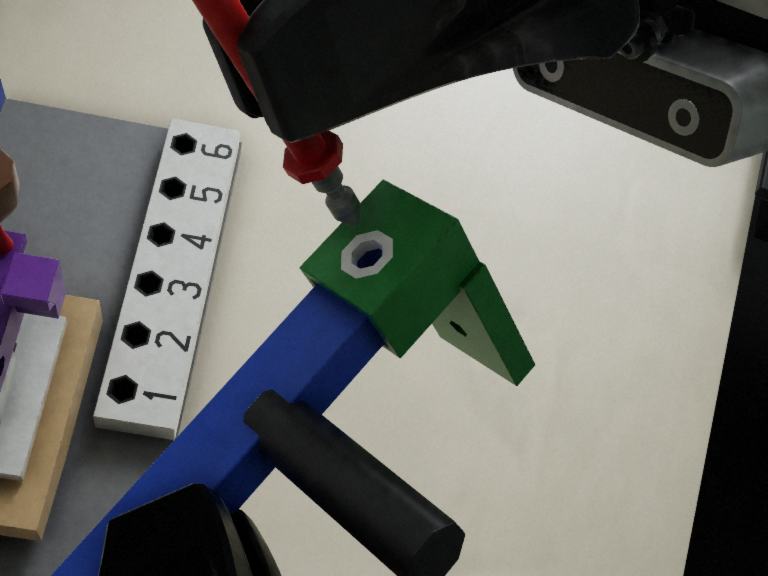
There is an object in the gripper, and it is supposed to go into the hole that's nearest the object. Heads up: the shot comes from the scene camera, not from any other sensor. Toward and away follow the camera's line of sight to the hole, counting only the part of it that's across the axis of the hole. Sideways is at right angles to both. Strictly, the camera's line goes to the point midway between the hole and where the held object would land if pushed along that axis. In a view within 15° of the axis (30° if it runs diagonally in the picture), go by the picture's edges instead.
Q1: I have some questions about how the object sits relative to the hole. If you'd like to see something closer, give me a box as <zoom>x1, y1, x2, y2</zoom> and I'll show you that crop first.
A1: <zoom>260, 110, 480, 330</zoom>
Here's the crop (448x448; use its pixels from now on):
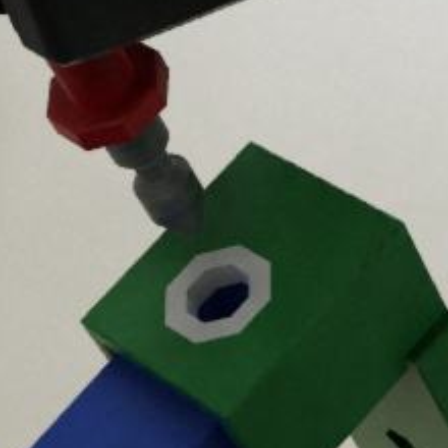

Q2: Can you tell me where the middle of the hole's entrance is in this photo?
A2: (218, 293)

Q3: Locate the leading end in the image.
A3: (190, 224)

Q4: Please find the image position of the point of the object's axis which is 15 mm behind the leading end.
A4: (129, 127)

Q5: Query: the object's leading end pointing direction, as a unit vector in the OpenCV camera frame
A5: [0.36, 0.56, 0.75]

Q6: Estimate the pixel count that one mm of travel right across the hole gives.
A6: 10.3

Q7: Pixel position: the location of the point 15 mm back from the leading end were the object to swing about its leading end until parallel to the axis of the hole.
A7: (129, 126)

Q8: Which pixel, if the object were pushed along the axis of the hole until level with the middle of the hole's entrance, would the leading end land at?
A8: (201, 242)

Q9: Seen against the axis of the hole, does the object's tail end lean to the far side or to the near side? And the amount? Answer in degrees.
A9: 1° to the near side

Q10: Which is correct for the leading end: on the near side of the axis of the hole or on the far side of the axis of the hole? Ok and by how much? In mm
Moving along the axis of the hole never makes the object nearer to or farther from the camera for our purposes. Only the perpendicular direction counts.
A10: 7.2 mm to the far side

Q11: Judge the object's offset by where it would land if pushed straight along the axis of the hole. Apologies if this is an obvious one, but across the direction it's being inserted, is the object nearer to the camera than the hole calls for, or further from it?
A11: further

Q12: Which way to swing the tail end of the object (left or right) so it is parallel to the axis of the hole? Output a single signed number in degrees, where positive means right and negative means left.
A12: 0

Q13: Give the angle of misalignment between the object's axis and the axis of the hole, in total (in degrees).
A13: 1
